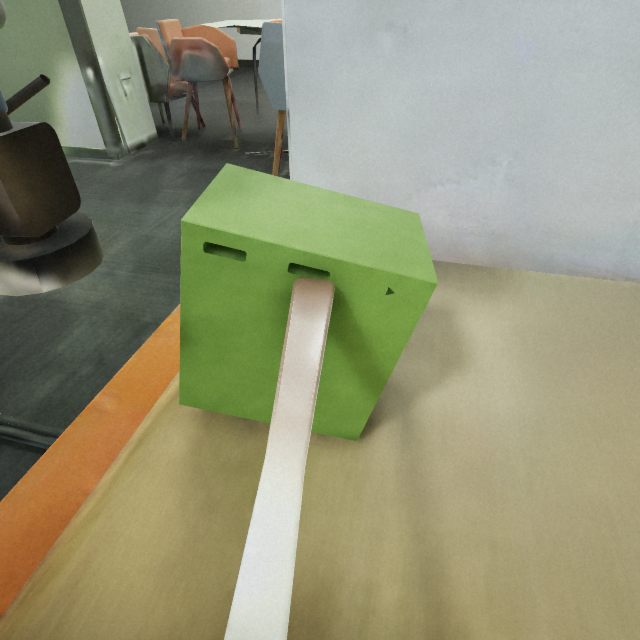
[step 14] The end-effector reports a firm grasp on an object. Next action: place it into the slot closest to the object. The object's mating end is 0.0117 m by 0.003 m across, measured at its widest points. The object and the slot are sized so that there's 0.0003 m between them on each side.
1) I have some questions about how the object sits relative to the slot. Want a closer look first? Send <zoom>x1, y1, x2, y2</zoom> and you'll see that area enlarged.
<zoom>240, 240, 390, 390</zoom>
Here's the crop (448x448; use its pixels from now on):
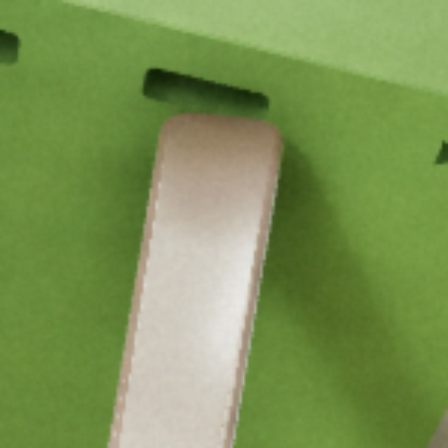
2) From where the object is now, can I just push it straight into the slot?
No. Turn the object 9.6° clockwise, as seen from its back end. Move the object 2.2 mm to the left and 2.2 mm toward the viewer. Then push it straight in.
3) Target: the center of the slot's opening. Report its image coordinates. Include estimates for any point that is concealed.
(205, 96)
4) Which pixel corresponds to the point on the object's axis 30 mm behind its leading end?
(190, 330)
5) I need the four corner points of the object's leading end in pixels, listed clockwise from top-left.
(169, 107), (280, 117), (277, 144), (168, 133)
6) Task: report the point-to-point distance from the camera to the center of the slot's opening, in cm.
11.6 cm
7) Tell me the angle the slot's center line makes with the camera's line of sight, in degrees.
32.6°
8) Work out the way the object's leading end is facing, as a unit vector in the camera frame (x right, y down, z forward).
[0.08, -0.60, 0.79]
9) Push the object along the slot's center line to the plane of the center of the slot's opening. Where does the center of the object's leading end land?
(225, 118)
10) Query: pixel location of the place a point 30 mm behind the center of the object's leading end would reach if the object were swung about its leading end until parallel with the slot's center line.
(190, 338)
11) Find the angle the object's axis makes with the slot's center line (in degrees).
1.6°
